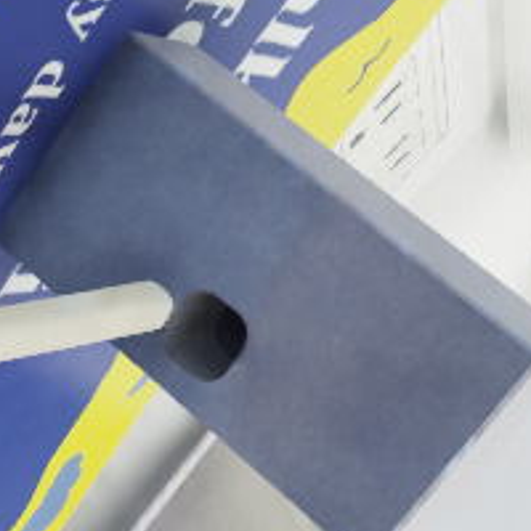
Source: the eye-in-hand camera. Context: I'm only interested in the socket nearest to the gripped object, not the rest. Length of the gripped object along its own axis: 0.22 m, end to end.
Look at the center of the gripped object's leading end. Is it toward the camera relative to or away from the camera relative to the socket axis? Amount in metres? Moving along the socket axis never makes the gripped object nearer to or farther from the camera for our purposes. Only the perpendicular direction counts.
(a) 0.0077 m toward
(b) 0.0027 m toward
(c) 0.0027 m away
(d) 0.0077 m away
c

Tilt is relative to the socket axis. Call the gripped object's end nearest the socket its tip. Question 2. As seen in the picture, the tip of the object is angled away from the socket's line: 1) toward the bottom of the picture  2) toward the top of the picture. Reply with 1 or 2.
2

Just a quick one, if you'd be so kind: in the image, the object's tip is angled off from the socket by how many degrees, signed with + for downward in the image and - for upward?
-3°

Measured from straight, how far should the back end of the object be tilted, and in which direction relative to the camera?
10°, toward the camera

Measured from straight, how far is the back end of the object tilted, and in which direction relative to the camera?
10°, away from the camera

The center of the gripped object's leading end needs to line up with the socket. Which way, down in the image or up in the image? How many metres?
down, 0.0045 m

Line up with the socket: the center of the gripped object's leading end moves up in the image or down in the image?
down
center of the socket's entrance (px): (204, 336)
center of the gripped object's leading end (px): (153, 304)
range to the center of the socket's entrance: 22.8 cm
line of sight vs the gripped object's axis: 35°
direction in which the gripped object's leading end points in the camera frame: [0.67, -0.14, 0.73]
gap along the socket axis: 0.0079 m
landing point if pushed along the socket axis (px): (180, 302)
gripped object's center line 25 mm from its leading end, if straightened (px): (57, 312)
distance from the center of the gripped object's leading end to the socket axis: 0.0052 m
